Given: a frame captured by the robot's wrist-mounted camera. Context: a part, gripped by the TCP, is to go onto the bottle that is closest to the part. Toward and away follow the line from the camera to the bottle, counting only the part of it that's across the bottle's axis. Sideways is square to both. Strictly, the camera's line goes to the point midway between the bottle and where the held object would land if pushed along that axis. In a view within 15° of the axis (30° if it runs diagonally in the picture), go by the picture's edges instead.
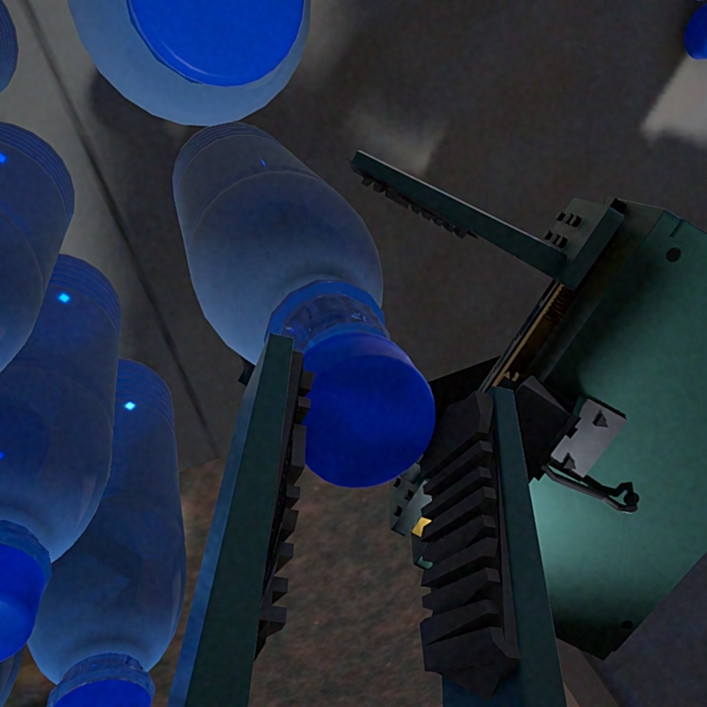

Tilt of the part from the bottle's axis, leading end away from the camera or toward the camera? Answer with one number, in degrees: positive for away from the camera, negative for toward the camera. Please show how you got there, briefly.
Leading end at [351, 397]
10 mm back along its center line: [363, 418]
If it were straight, that would be at [366, 424]
The difference has a component of 5.6 px toward the camera
At about 3.99 px/mm, that's 5.6 / 3.99 = 1.4 mm
Its back end leans asin(1.4 / 10) = 8° that way, so its leading end points away from the camera
Answer: 8
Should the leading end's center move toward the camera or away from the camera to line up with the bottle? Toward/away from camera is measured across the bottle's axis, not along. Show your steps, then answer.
Leading end at [351, 397], bottle at [345, 369]
Gap along the axis ≈ 13.1 mm
Pushed straight on, it lands at [334, 367]
Its miss has a component of 7.7 px toward the camera
Scale that way ≈ 3.64 px/mm
Offset = 7.7 / 3.64 = 2.1 mm
Answer: away
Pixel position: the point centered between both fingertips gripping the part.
[372, 399]
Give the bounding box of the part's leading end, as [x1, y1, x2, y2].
[282, 331, 416, 458]
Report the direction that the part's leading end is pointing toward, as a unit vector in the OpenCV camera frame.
[-0.24, -0.35, 0.91]
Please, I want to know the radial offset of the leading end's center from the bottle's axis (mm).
2.9 mm
